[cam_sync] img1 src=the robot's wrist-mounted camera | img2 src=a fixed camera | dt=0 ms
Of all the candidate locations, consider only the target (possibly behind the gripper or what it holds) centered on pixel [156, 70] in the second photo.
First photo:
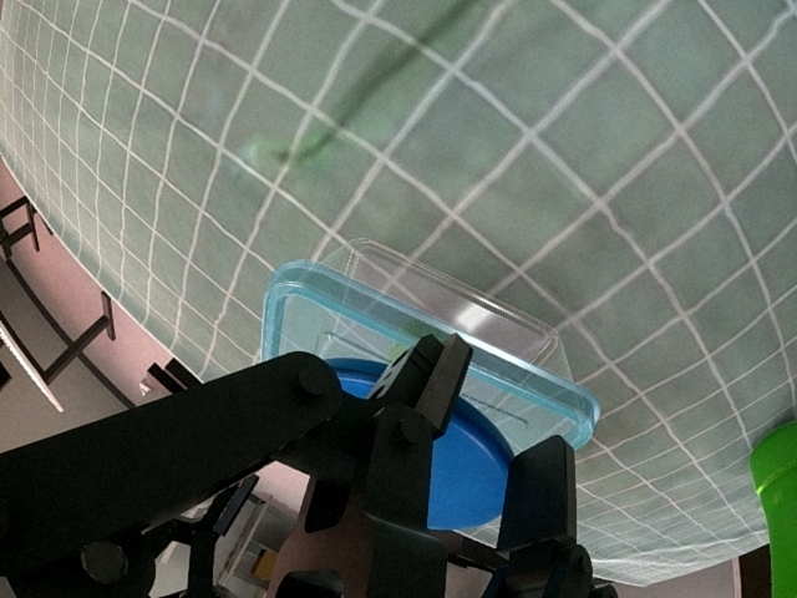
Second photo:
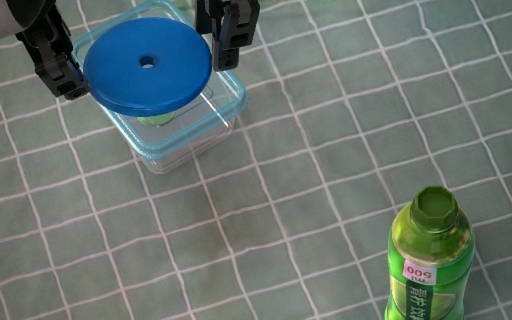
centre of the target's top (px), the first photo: (401, 428)
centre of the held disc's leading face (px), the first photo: (392, 452)
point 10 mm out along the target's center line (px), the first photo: (394, 447)
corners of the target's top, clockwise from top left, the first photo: (264, 264), (613, 426), (479, 508), (257, 411)
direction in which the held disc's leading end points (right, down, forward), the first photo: [0.37, -0.49, 0.79]
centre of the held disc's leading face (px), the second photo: (148, 70)
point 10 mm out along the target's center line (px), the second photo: (155, 63)
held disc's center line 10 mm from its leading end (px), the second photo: (147, 62)
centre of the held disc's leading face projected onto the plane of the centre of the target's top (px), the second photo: (148, 76)
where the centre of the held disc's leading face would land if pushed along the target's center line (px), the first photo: (398, 436)
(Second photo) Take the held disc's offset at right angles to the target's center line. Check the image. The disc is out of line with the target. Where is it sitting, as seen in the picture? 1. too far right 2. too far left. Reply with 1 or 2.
2
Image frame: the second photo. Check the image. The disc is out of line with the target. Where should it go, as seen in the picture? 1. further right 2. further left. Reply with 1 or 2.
1
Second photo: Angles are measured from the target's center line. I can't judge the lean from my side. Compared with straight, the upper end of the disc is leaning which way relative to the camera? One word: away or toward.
away
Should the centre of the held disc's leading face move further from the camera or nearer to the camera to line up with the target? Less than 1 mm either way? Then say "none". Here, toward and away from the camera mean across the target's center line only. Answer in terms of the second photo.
further
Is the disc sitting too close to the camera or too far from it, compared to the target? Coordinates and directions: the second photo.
Too close
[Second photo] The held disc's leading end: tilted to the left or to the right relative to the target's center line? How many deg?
1.1 degrees right
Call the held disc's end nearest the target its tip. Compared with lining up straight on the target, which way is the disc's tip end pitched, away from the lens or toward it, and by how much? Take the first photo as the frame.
Away from the lens, 3.5°
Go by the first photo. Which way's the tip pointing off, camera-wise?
Away from the camera.
